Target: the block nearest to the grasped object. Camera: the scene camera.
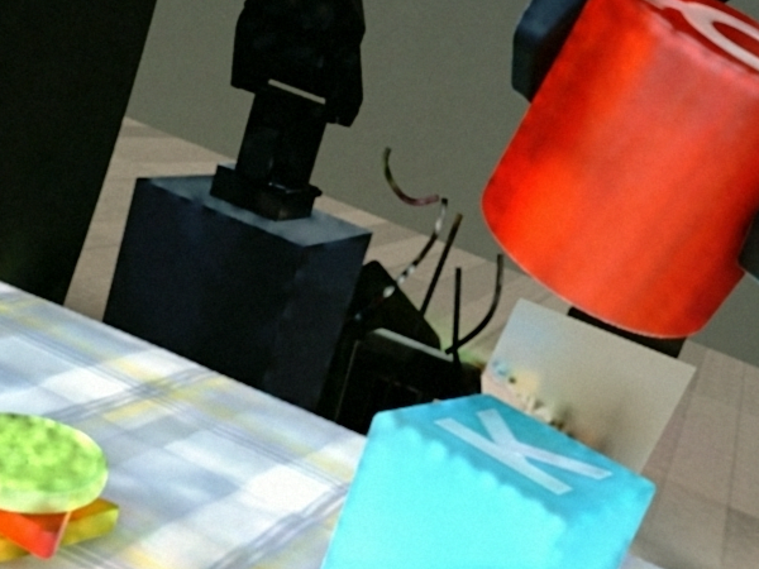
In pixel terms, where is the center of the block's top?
[521, 448]
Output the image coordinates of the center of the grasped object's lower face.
[593, 256]
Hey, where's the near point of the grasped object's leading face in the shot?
[566, 304]
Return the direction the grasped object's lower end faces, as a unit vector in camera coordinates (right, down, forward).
[-0.39, 0.71, 0.58]
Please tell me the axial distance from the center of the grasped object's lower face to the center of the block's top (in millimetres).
26.9 mm
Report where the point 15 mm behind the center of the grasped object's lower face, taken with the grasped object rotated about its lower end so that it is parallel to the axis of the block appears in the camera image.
[643, 133]
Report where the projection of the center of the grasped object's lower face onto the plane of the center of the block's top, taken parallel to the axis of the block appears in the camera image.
[512, 453]
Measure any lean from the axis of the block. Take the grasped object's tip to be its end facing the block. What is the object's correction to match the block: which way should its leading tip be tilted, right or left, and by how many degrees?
Right, 10 degrees
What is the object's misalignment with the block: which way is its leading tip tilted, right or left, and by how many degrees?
Left, 10 degrees
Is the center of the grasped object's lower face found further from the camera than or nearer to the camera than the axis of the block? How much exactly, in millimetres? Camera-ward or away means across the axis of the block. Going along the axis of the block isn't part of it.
Nearer, 3.0 mm
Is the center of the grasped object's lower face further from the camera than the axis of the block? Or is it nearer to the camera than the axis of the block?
Nearer
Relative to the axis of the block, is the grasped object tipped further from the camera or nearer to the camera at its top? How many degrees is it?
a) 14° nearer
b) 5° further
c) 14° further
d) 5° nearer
a
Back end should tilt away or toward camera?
away
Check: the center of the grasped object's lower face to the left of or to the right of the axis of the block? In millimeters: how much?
Left, 0.8 mm
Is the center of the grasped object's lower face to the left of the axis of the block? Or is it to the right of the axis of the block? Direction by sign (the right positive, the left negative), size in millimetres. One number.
-0.8
